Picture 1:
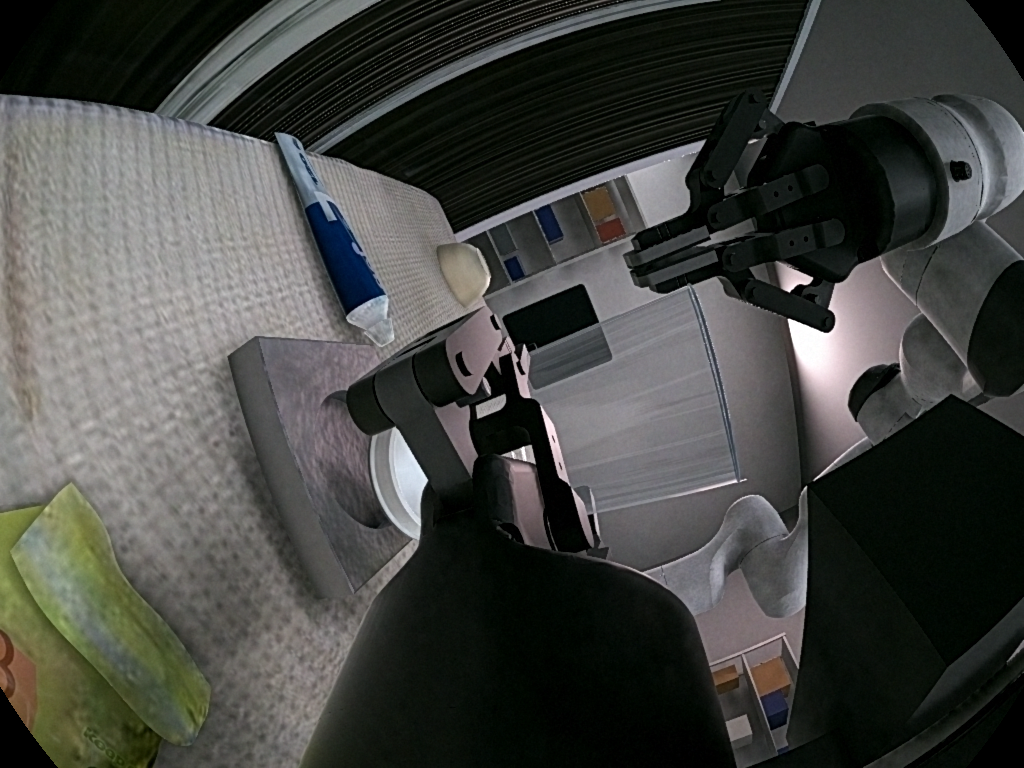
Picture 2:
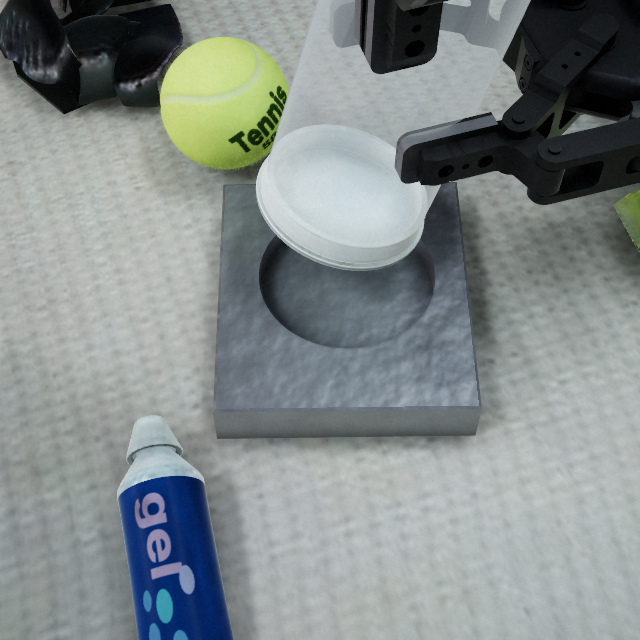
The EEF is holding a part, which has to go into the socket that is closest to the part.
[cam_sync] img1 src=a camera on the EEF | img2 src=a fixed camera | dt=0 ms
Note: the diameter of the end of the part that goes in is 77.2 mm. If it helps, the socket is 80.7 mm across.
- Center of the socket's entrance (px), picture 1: [365, 458]
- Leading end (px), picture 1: [422, 469]
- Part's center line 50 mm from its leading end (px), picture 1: [500, 452]
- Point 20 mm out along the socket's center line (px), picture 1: [393, 447]
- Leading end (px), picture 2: [340, 203]
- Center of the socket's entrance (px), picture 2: [347, 274]
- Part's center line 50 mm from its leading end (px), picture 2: [374, 121]
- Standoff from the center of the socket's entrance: 29.8 mm
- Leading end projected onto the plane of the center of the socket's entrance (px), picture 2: [339, 245]
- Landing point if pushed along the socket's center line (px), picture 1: [379, 484]
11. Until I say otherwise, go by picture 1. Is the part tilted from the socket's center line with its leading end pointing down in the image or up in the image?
Up
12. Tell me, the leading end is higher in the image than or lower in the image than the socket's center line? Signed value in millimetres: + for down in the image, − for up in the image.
+16.7
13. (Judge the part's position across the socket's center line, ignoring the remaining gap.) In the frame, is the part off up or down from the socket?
down
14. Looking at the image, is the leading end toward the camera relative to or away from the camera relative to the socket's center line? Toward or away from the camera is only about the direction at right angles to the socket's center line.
Away
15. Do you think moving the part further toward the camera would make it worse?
No
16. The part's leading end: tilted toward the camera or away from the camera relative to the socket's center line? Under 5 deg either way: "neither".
Away
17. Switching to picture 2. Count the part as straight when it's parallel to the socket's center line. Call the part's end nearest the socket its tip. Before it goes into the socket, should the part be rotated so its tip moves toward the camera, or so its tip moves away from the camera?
It should be rotated so its tip moves away from the camera.
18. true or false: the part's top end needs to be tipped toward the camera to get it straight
true
